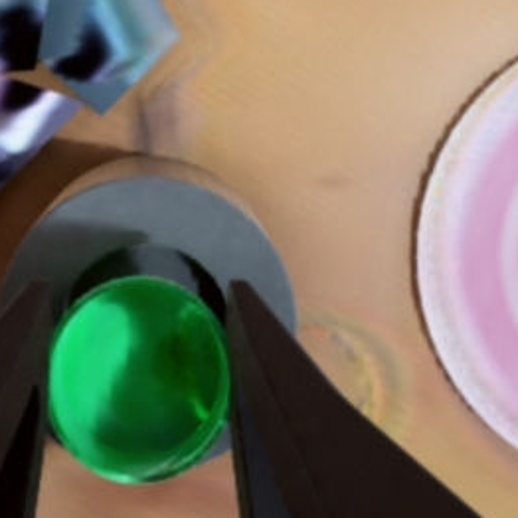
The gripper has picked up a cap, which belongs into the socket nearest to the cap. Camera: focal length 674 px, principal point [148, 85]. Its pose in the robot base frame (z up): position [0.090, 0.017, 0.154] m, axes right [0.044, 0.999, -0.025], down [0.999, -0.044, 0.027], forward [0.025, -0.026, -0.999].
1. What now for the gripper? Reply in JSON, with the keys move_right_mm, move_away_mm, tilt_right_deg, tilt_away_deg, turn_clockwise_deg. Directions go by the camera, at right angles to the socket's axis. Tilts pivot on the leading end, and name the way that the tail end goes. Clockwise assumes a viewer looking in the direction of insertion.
{"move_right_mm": 0.3, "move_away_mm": -2.4, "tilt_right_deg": 1, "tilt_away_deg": 15, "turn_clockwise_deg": 0}
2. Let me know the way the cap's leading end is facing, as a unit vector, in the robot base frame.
[0.26, -0.01, -0.97]
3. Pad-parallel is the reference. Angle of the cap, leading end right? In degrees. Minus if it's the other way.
2
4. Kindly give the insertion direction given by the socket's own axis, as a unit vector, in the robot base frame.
[0.00, 0.00, -1.00]
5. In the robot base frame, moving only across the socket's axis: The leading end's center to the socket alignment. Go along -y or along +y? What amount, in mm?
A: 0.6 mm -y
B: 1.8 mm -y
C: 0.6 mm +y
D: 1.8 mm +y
C
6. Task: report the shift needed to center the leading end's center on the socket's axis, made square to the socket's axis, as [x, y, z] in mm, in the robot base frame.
[-2.4, 0.6, 0.0]
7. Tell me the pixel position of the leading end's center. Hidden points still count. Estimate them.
[141, 365]
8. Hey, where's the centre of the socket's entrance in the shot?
[145, 327]
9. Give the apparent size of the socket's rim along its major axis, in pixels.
168 px
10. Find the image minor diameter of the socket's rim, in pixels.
165 px
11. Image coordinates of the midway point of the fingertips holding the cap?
[139, 309]
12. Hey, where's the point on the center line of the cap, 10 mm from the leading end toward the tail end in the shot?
[139, 376]
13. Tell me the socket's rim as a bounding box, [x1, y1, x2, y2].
[62, 244, 229, 409]
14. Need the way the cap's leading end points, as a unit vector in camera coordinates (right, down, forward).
[0.02, 0.23, 0.97]
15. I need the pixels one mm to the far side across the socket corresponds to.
5.3
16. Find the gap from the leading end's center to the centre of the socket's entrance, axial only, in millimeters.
10.7 mm
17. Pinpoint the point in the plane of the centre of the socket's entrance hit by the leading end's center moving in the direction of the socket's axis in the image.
[143, 340]
